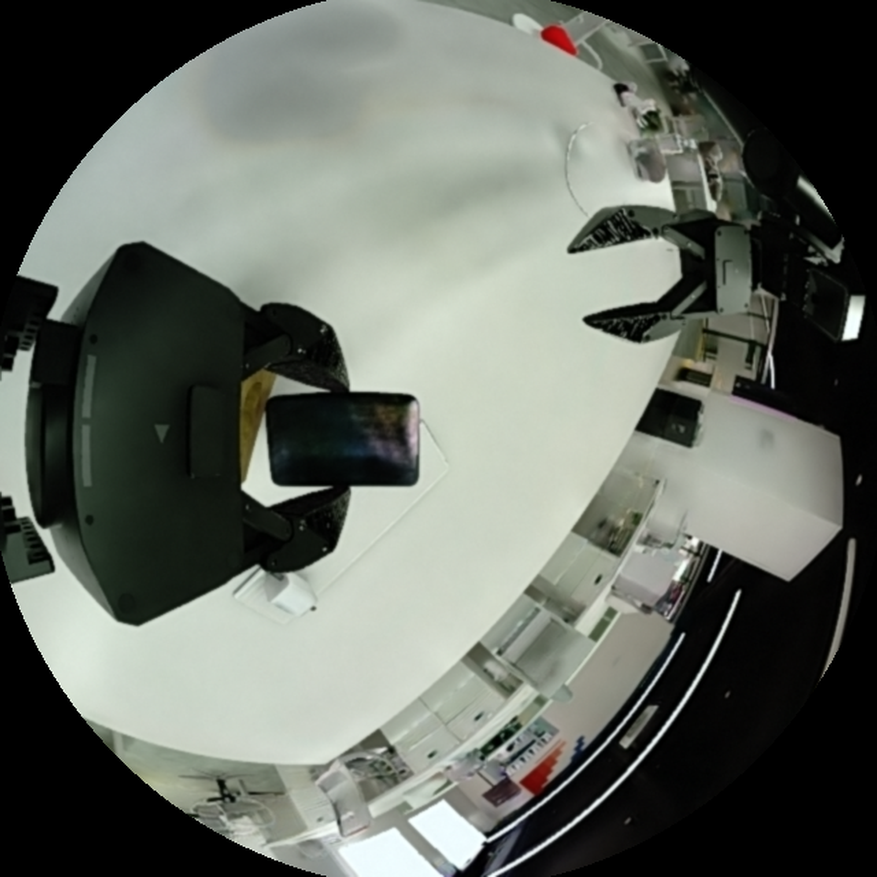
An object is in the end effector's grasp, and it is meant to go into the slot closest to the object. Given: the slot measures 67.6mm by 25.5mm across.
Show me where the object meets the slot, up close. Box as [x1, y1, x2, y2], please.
[130, 310, 440, 620]
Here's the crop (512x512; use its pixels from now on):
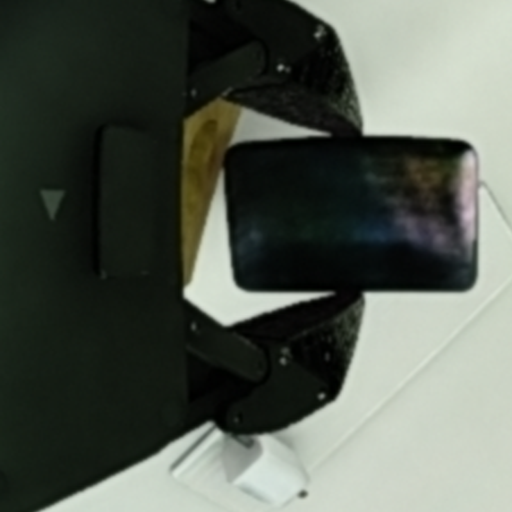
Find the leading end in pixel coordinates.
x=228, y=215
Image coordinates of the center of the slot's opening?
x=185, y=202
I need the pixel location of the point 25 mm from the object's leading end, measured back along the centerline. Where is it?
x=283, y=215
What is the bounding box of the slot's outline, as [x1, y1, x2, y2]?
[158, 119, 217, 282]
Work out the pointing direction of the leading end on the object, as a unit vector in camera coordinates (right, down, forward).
[-0.99, 0.00, -0.13]
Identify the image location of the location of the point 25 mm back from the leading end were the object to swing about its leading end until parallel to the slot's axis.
x=282, y=236
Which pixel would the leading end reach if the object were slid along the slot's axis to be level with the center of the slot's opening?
x=197, y=202
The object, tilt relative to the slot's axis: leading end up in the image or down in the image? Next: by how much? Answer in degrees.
18.8° down
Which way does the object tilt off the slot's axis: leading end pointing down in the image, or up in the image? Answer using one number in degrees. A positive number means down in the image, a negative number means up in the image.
18.8
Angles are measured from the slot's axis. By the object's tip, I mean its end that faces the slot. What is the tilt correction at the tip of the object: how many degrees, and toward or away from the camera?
11.9° toward the camera
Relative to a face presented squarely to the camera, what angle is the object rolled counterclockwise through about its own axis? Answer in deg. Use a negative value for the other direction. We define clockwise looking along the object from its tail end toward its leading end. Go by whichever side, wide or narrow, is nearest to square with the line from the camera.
10.1
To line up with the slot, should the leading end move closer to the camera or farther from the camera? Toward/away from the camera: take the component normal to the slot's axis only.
Closer
